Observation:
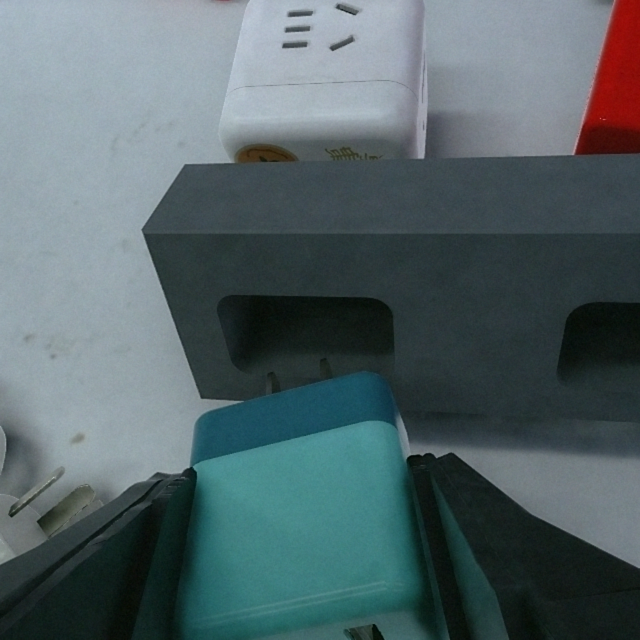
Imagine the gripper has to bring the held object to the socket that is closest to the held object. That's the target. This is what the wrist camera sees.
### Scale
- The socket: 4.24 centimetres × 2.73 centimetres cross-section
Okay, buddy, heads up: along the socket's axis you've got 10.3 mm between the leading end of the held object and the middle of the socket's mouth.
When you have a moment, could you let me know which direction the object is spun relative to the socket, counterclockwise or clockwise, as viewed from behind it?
Counterclockwise
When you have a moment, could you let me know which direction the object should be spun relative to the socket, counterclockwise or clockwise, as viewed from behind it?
Clockwise
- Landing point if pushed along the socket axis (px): [307, 339]
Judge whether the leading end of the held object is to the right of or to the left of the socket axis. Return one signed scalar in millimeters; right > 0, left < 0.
0.1
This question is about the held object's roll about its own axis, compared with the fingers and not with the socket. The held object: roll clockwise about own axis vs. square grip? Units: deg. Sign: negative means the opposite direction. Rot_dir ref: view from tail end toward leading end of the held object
-10
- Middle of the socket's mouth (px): [306, 339]
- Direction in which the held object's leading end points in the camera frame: [-0.06, -0.67, 0.74]
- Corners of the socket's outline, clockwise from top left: [211, 294], [392, 297], [396, 381], [234, 374]
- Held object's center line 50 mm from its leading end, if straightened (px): [245, 577]
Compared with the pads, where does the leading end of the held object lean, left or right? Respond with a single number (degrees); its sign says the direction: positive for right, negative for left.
-3
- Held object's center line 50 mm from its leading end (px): [309, 580]
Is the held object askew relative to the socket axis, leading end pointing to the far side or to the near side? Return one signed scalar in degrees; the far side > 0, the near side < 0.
3
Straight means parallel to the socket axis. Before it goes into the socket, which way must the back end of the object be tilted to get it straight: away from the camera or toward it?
The back end must be tilted 3° away from the camera.
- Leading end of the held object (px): [299, 369]
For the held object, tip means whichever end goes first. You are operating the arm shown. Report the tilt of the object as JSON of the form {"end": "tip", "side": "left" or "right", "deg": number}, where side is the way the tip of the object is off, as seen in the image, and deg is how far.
{"end": "tip", "side": "left", "deg": 13}
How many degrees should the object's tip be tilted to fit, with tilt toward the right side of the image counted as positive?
13°
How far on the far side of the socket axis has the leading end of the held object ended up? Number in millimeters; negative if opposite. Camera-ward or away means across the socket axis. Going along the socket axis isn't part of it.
-0.1
